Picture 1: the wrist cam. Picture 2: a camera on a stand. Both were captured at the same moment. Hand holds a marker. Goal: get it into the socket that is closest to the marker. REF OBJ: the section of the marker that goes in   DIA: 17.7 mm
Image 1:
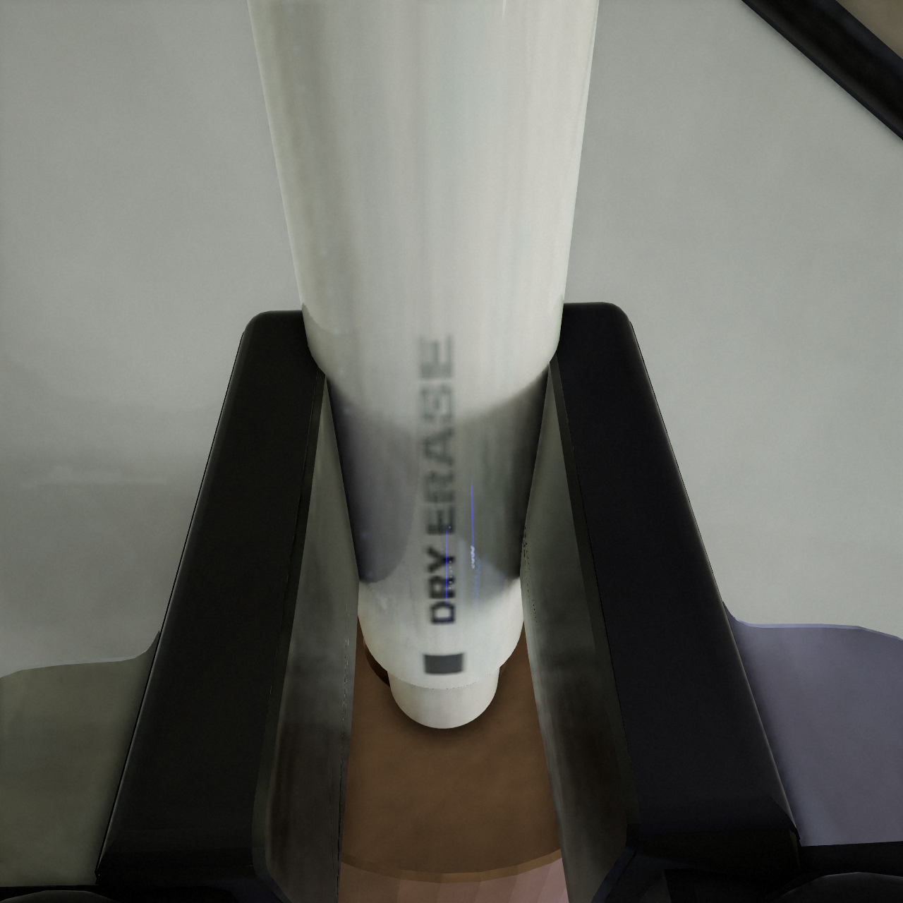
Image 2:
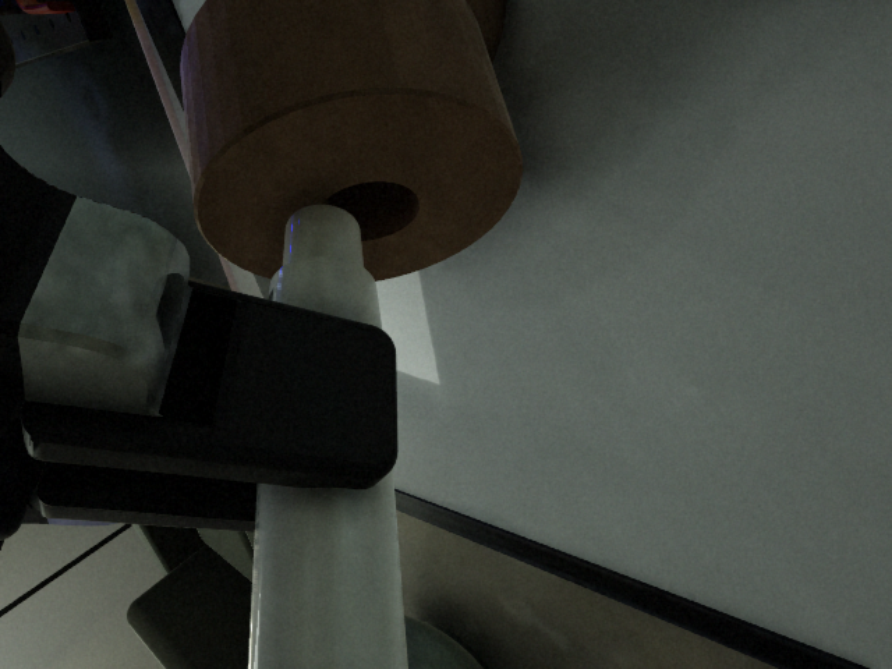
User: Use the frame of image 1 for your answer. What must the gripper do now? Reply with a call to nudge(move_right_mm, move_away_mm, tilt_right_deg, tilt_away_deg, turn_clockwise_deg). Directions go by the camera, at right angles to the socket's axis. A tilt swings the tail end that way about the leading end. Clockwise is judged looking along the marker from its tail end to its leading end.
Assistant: nudge(-1.9, 9.7, 6, 13, 0)
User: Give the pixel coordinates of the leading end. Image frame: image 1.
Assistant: (443, 679)
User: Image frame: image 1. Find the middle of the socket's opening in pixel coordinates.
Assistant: (436, 642)
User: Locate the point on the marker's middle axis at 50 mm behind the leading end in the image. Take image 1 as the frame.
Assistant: (434, 332)
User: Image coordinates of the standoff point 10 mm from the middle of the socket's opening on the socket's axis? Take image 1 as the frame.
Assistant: (445, 589)
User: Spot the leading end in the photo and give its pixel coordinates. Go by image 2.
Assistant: (323, 228)
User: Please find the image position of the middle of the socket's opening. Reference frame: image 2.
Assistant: (368, 213)
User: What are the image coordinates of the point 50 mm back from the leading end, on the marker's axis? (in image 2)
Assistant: (327, 504)
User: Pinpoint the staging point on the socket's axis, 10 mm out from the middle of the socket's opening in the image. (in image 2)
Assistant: (378, 259)
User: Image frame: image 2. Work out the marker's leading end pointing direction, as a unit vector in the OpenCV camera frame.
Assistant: [-0.13, -0.84, 0.53]
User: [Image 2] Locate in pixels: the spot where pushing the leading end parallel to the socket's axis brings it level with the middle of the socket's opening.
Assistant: (319, 208)
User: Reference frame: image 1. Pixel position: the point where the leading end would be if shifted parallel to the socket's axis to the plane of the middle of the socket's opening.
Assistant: (439, 701)
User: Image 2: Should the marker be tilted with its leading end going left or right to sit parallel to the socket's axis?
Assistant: left
